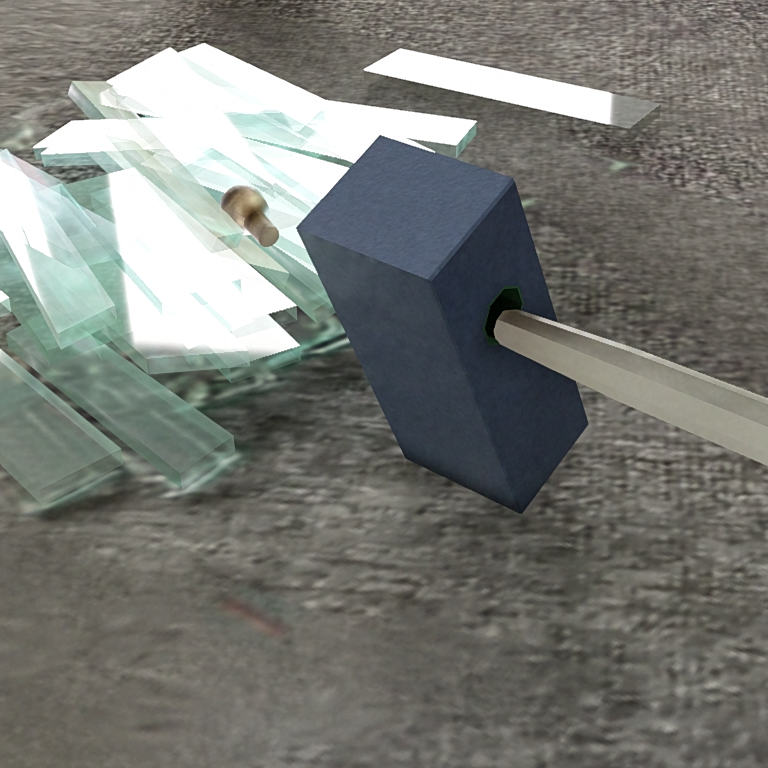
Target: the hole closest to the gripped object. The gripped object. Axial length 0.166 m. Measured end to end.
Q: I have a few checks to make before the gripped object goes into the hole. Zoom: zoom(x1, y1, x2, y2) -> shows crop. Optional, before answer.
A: zoom(450, 240, 630, 420)
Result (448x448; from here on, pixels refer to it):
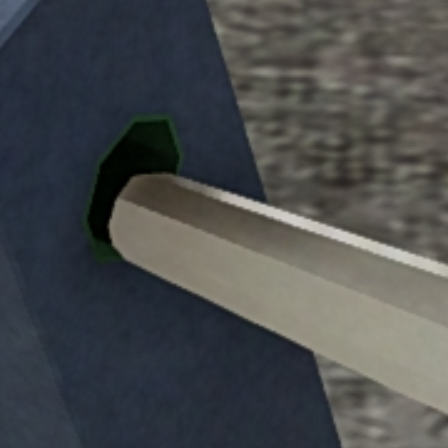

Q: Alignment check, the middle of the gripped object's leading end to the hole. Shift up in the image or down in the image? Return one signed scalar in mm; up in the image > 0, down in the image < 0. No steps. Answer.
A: +1.6

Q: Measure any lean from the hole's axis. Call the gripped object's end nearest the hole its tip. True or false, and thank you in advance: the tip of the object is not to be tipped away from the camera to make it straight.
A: False

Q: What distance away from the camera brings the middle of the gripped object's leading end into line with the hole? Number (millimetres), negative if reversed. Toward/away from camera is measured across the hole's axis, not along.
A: +0.7

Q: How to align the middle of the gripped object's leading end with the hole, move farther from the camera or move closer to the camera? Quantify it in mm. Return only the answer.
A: Farther, 0.7 mm
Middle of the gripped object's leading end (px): [129, 209]
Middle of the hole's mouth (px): [133, 188]
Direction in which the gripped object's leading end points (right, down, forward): [-0.81, -0.36, 0.47]

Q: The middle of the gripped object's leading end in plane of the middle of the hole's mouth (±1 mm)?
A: Yes
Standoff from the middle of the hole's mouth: 0.8 mm
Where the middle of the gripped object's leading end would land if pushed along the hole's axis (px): [121, 206]
